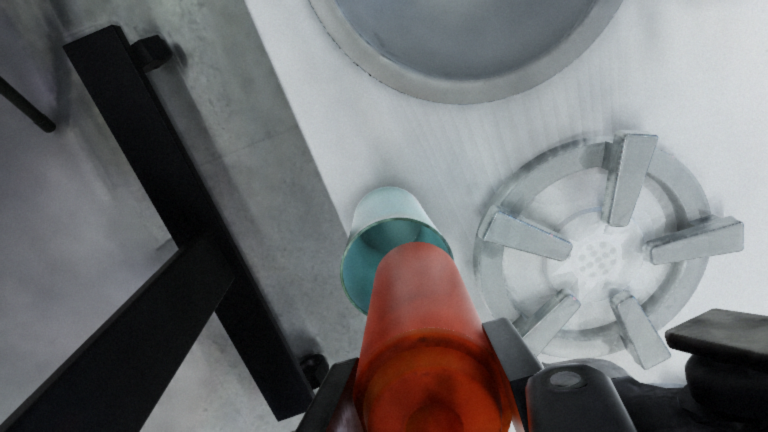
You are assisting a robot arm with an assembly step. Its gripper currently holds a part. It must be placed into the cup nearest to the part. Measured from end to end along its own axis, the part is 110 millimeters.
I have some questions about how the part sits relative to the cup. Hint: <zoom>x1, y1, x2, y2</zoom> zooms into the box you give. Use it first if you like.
<zoom>280, 132, 580, 432</zoom>
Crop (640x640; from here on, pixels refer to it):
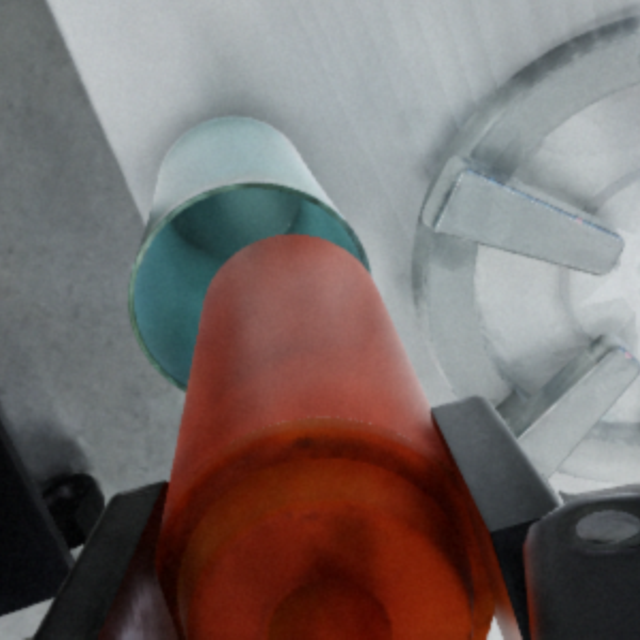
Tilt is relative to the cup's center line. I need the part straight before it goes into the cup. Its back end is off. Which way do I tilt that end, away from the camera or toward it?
Away from the camera.
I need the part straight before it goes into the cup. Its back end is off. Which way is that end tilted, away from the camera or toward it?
Toward the camera.
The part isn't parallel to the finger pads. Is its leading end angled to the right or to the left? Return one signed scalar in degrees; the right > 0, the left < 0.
-1
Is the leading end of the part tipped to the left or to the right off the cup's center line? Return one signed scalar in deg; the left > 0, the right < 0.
-3
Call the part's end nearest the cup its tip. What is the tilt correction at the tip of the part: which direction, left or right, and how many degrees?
Left, 3°
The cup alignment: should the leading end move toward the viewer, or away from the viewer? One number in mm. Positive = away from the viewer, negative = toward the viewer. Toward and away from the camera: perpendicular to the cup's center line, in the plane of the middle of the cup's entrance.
-3.5
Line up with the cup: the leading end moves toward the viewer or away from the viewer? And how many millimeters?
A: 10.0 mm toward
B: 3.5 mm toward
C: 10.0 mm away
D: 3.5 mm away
B
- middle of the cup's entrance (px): [251, 300]
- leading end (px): [292, 321]
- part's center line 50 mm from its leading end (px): [306, 440]
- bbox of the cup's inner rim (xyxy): [133, 189, 367, 402]
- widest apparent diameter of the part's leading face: 182 px
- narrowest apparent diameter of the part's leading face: 173 px
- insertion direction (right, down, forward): [-0.04, -0.31, 0.95]
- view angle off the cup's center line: 26 degrees
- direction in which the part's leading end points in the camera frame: [0.03, -0.18, 0.98]
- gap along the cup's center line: 5.1 mm
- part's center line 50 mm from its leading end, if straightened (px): [333, 484]
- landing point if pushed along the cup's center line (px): [289, 309]
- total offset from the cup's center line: 7.6 mm
